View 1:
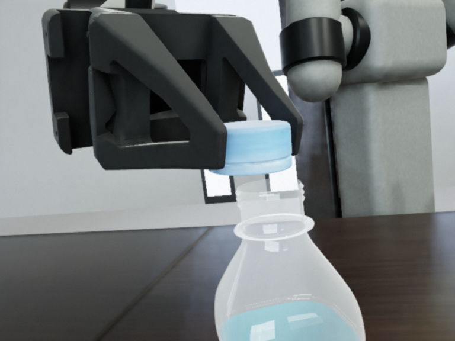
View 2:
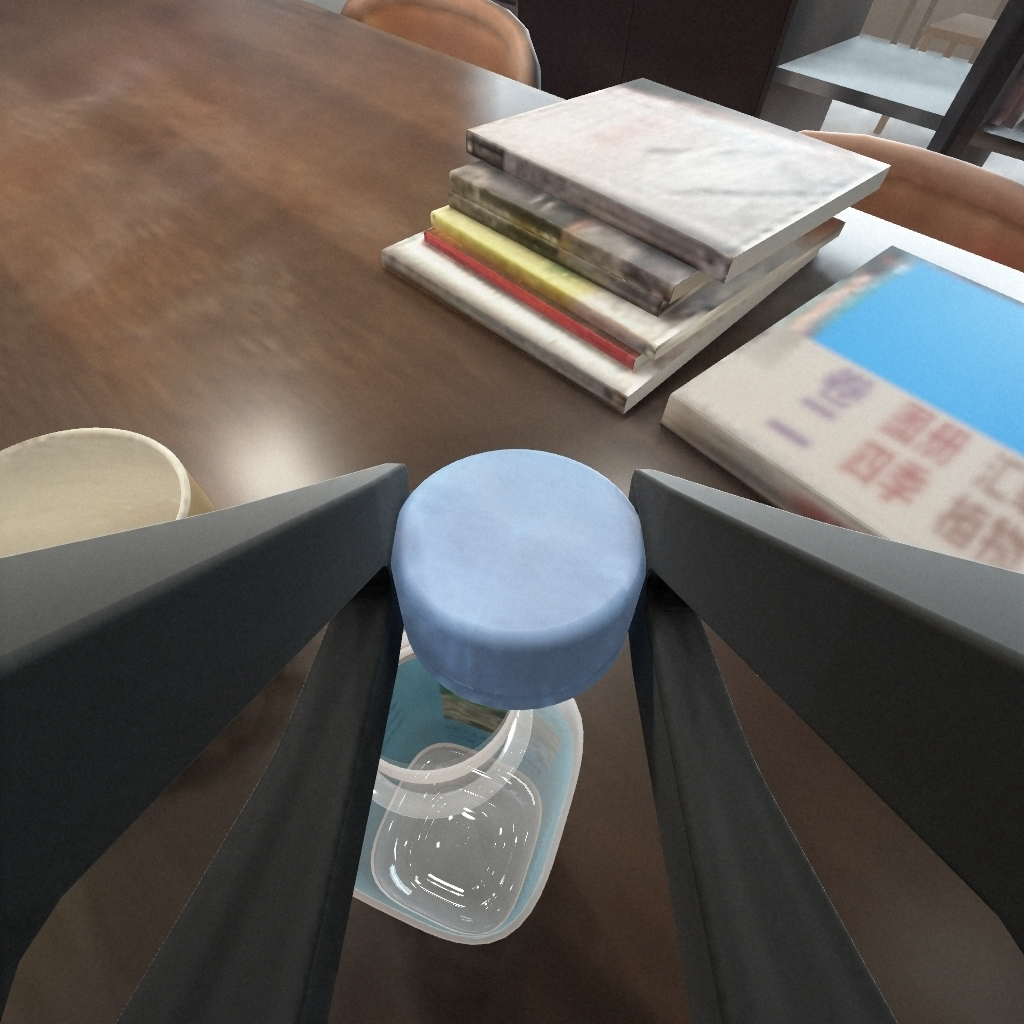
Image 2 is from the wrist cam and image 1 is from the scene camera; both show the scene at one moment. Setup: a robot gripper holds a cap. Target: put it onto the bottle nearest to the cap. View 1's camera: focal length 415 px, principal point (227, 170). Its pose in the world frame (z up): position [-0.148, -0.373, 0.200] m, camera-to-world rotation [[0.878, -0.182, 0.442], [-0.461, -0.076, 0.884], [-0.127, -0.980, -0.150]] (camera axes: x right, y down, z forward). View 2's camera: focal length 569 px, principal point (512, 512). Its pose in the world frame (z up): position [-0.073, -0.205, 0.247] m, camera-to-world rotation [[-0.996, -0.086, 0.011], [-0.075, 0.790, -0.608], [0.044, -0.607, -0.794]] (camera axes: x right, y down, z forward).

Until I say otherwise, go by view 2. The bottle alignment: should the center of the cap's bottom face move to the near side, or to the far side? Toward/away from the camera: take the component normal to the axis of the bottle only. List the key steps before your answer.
View 2: lower end at (516, 603), bottle at (429, 673)
View 1: lower end at (249, 167), bottle at (268, 186)
Let g be the gap along the axis, d the offset away from view 2's camera, and s the offset to the right in view 2
s ≈ 12.4 mm
In view 2 it looks 6.5 mm out along the axis: 0.38 g + 0.91 d - 0.18 s = 6.5
In view 1 it looks 7.7 mm out along the axis: 0.98 g - 0.15 d - 0.13 s = 7.7
Solving: g = 10.3 mm, d = 5.3 mm
=> Near side
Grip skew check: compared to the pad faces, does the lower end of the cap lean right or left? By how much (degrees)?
0°
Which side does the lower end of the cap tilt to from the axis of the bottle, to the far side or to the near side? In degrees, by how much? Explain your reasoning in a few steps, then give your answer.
If it were straight, the cap would be seen about 28° from end-on
It's seen about 33° from end-on
Its back end leans 33 - 28 = 5° to the far side, so its lower end points to the near side
=> 5° to the near side
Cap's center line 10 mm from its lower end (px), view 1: (248, 139)
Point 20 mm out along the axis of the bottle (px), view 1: (263, 136)
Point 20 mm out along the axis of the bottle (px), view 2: (417, 608)
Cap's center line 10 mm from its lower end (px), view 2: (518, 559)
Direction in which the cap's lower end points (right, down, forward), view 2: [-0.02, 0.66, 0.75]
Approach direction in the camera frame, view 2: [-0.04, 0.61, 0.79]
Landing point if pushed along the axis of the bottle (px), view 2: (512, 635)
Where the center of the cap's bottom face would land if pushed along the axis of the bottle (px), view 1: (253, 194)
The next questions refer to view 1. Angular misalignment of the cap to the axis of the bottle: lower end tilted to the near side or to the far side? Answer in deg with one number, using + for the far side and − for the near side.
3
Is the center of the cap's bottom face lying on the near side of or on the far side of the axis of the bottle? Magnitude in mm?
12.0 mm to the near side
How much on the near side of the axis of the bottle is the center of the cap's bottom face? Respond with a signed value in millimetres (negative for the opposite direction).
12.0
